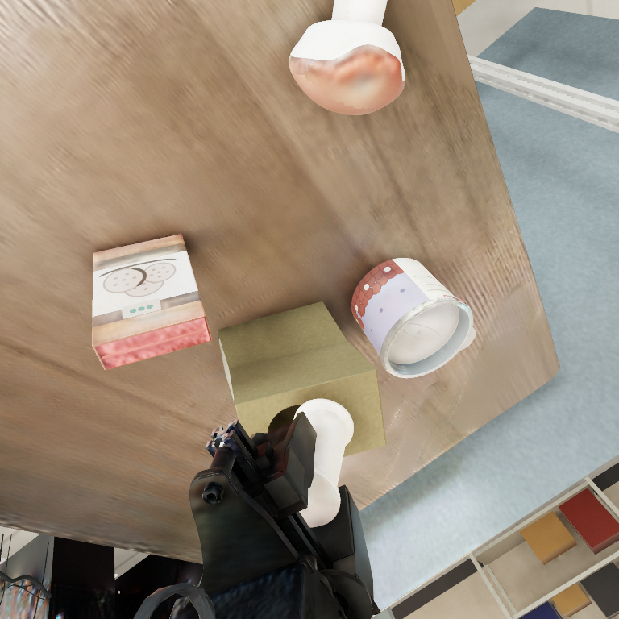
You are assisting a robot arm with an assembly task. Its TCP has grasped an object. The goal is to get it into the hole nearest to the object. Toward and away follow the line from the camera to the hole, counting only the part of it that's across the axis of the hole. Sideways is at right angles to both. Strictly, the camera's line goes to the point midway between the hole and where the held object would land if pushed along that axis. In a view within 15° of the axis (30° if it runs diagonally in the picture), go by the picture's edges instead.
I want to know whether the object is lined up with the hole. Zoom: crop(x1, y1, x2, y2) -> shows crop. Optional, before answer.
crop(230, 340, 400, 510)
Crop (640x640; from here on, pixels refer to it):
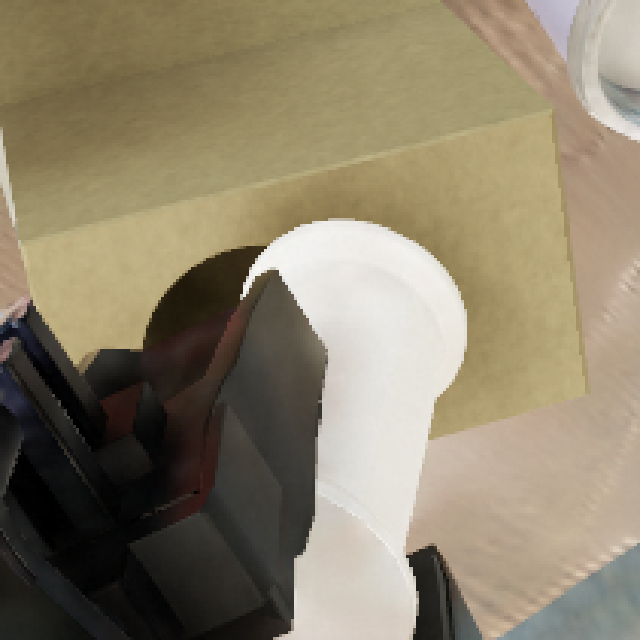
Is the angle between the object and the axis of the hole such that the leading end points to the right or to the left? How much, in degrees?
26° right
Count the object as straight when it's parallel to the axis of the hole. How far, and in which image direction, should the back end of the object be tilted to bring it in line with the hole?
26° to the right
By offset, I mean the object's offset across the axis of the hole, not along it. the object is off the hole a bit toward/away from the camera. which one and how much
toward, 4 mm
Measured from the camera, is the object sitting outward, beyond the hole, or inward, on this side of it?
Inward
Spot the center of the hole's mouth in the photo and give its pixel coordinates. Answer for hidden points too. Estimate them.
(251, 348)
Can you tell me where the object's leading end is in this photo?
(354, 317)
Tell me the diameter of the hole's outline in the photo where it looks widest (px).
224
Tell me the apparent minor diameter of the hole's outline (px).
195
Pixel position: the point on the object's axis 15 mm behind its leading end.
(333, 388)
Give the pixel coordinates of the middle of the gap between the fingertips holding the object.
(296, 471)
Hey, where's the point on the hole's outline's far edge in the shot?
(293, 434)
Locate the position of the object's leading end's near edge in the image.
(311, 222)
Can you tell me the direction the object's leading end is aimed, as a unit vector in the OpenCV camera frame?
[0.20, -0.36, 0.91]
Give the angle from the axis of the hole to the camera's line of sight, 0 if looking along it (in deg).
31
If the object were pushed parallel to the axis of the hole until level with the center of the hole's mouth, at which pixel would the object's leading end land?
(332, 278)
